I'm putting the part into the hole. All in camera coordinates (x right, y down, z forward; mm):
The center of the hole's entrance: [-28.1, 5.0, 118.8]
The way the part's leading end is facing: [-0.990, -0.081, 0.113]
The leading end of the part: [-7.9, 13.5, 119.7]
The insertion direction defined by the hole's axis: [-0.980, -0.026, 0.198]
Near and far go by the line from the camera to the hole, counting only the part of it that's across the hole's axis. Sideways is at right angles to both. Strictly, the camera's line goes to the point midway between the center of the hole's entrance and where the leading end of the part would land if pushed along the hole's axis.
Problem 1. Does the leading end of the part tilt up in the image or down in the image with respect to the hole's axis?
up
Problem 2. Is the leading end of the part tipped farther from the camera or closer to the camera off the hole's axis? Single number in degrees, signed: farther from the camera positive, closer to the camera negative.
-5
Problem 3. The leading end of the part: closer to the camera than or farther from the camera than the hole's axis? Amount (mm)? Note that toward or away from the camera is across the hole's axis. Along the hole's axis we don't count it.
5.6 mm farther
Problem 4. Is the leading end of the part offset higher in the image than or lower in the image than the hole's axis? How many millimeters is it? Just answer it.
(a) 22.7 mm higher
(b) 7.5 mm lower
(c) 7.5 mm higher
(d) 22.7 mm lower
b
